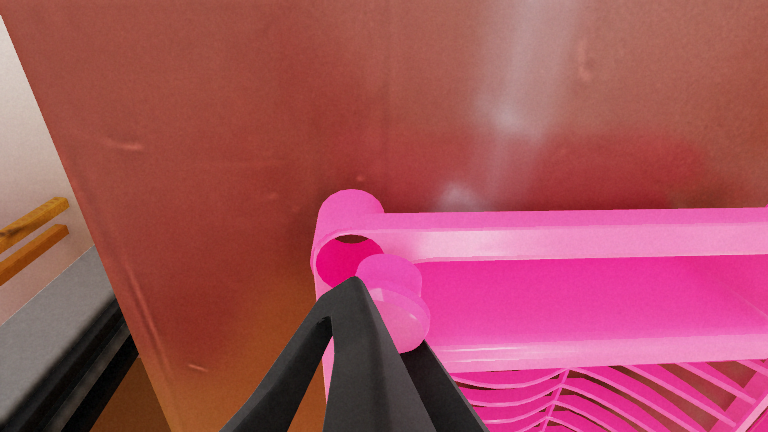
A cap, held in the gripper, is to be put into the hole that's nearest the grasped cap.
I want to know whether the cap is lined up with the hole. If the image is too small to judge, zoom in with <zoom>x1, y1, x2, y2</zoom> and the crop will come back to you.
<zoom>240, 140, 510, 410</zoom>
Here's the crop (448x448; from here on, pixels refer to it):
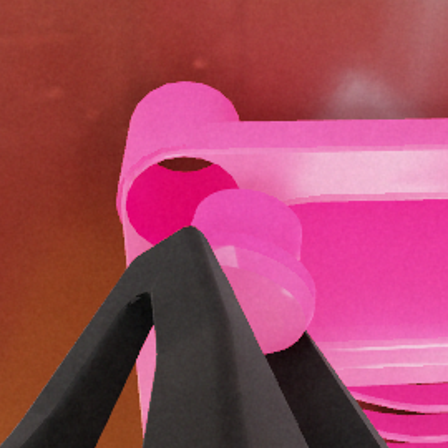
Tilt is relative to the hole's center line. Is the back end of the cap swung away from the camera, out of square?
Yes
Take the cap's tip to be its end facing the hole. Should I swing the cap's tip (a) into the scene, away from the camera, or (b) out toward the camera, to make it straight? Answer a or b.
a
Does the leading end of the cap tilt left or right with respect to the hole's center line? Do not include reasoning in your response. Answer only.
right
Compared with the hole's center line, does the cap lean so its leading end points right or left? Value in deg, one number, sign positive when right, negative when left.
15
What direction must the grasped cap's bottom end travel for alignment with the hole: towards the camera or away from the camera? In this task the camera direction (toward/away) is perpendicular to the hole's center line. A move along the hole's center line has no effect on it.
towards
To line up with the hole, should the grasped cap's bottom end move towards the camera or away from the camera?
towards
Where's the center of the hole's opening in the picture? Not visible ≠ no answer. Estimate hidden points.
(184, 205)
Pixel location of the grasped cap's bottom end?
(247, 227)
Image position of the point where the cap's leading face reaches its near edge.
(244, 188)
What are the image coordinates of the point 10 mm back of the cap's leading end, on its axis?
(239, 267)
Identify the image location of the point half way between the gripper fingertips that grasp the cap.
(220, 290)
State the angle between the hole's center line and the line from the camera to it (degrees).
37 degrees
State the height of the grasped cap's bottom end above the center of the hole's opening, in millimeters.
4.7 mm
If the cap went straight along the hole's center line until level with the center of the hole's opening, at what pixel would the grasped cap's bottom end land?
(245, 212)
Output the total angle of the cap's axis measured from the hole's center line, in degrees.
18 degrees
